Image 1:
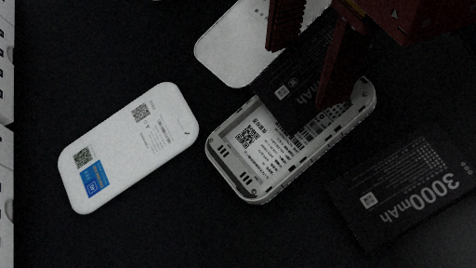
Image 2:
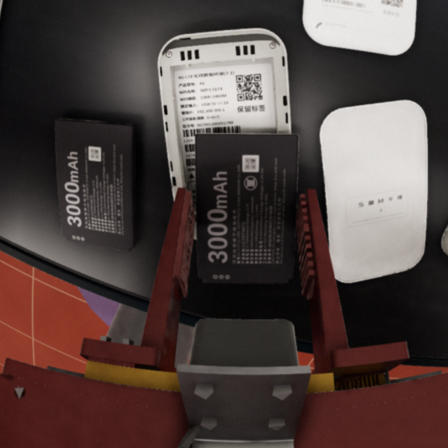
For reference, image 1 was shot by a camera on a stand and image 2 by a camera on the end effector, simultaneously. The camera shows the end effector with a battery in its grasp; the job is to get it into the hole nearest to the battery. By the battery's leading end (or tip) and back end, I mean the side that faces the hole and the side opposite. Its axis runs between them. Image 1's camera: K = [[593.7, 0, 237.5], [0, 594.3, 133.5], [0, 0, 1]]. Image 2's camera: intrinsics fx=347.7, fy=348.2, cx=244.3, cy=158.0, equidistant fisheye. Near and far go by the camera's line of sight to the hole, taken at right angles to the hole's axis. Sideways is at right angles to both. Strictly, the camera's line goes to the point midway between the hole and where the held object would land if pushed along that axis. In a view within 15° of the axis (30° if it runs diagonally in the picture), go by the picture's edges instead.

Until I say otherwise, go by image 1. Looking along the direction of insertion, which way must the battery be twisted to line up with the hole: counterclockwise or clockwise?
counterclockwise
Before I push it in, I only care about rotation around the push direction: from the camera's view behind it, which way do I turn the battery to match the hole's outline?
Counterclockwise
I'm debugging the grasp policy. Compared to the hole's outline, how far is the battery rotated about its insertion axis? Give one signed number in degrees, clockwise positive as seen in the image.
5°
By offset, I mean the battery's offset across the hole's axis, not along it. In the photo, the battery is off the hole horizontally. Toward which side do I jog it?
The left side
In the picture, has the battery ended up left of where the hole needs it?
No
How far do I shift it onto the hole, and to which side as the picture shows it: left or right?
31.3 mm to the left
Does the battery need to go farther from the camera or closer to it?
Closer to the camera, by 14.6 mm.
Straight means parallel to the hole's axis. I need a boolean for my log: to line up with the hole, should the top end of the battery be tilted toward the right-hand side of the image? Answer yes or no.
yes
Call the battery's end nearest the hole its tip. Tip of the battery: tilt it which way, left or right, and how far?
7° to the left
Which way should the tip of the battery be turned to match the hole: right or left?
Left
